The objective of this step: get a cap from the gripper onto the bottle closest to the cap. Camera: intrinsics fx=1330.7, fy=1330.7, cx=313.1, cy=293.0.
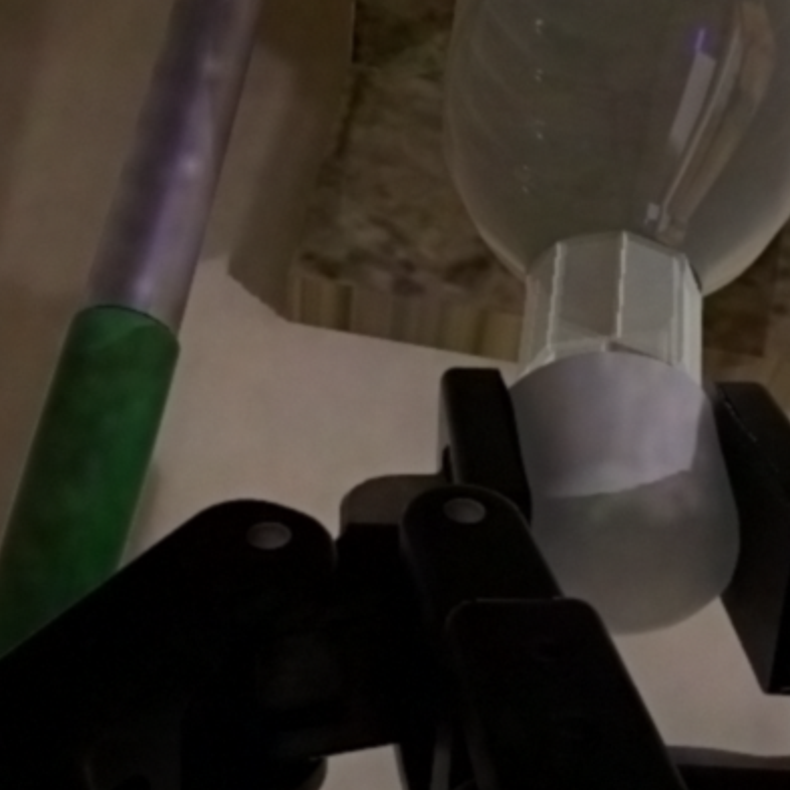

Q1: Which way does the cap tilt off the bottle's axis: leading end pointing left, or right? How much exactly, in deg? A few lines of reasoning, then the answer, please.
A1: Leading end at x=599, y=435
20 mm back along its center line: x=620, y=558
If it were straight, that would be at x=588, y=574
The difference has a component of 29.8 px right
At about 8.91 px/mm, that's 29.8 / 8.91 = 3.3 mm
Its tail end leans asin(3.3 / 20) = 9° that way, so its leading end points left
Final answer: left, 9 degrees

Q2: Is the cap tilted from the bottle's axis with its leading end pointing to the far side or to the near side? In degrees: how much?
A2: far side, 10 degrees

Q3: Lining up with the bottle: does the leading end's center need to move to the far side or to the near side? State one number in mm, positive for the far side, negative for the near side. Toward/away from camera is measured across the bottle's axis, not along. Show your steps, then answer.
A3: Leading end at x=599, y=435, bottle at x=606, y=392
Gap along the axis ≈ 6.5 mm
Pushed straight on, it lands at x=602, y=394
Its miss has a component of 2.3 px to the far side
Scale that way ≈ 4.8 px/mm
Offset = 2.3 / 4.8 = 0.5 mm
Final answer: -0.5
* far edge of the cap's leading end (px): x=596, y=513
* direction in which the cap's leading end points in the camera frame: [0.05, -0.62, 0.79]
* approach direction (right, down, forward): [0.20, -0.74, 0.65]
